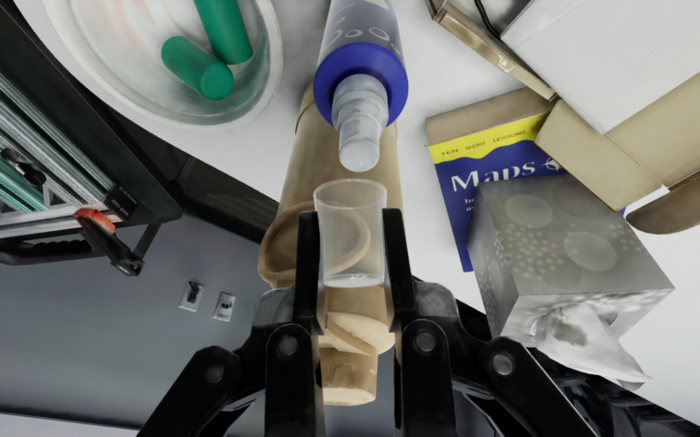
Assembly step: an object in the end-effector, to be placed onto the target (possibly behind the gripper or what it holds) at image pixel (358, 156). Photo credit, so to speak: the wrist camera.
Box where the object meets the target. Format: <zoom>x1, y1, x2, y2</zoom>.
<zoom>220, 50, 470, 300</zoom>
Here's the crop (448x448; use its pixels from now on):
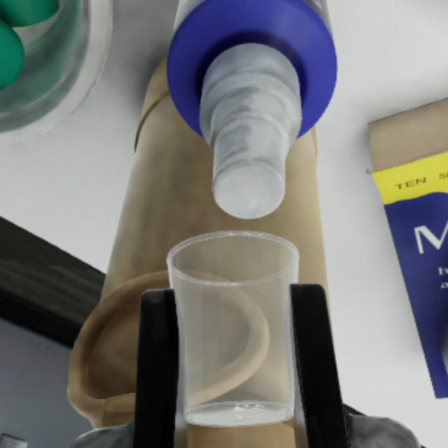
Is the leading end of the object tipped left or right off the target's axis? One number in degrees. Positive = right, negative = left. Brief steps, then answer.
Leading end at (232, 259)
30 mm back along its center line: (238, 402)
If it were straight, that would be at (227, 379)
The difference has a component of 11.3 px right
At about 5.43 px/mm, that's 11.3 / 5.43 = 2.1 mm
Its rear end leans asin(2.1 / 30) = 4° that way, so its leading end points left
=> -4
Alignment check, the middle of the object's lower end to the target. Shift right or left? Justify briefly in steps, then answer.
Leading end at (232, 259), target at (248, 191)
Gap along the axis ≈ 23.7 mm
Pushed straight on, it lands at (236, 188)
Its miss has a component of 12.5 px left
Scale that way ≈ 4.23 px/mm
Offset = 12.5 / 4.23 = 3.0 mm
=> Right
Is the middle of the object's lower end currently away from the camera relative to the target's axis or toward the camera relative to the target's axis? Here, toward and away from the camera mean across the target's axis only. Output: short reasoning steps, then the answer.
Leading end at (232, 259), target at (248, 191)
Gap along the axis ≈ 23.7 mm
Pushed straight on, it lands at (236, 188)
Its miss has a component of 3.1 px toward the camera
Scale that way ≈ 3.38 px/mm
Offset = 3.1 / 3.38 = 0.9 mm
=> Toward
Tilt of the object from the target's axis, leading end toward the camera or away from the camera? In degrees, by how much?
Toward, 22°
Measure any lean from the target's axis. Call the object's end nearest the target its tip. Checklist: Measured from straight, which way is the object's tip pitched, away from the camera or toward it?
The tip is pitched 22° toward the camera.
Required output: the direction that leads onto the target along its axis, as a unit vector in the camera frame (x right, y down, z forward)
[0.03, -0.76, 0.65]
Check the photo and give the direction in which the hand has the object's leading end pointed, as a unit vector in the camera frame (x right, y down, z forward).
[-0.03, -0.94, 0.33]
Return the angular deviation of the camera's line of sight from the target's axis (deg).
38°
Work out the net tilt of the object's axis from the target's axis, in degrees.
22°
